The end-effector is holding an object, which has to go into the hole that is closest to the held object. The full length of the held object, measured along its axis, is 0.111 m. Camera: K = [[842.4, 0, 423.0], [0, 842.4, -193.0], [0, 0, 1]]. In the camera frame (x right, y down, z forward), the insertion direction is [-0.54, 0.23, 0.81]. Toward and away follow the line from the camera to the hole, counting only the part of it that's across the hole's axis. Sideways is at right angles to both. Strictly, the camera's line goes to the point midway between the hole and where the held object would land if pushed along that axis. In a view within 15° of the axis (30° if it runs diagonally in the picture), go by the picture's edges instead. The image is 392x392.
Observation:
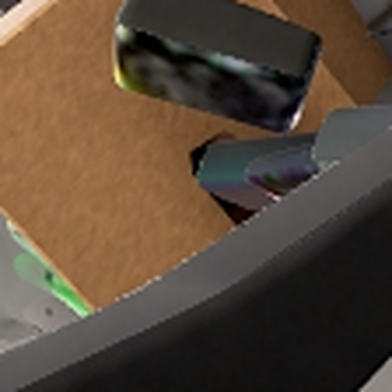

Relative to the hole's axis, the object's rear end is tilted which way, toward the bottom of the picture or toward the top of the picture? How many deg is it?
9 deg up

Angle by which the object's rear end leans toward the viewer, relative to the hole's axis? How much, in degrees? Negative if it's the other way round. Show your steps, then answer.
Leading end at (242, 181)
10 mm back along its center line: (285, 180)
If it were straight, that would be at (273, 192)
The difference has a component of 7.9 px away from the viewer
At about 7.67 px/mm, that's 7.9 / 7.67 = 1.0 mm
Its rear end leans asin(1.0 / 10) = 6° that way, so its leading end points toward the viewer
Answer: -6

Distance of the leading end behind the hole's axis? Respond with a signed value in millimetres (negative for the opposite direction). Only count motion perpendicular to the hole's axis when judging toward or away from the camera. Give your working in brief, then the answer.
Leading end at (242, 181), hole at (239, 185)
Gap along the axis ≈ 1.5 mm
Pushed straight in, it lands at (238, 179)
Its miss has a component of 3.6 px toward the viewer
Scale that way ≈ 7.2 px/mm
Offset = 3.6 / 7.2 = 0.5 mm
Answer: -0.5

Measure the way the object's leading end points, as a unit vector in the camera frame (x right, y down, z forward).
[-0.66, 0.31, 0.68]

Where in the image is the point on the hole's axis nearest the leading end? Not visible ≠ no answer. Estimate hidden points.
(244, 186)
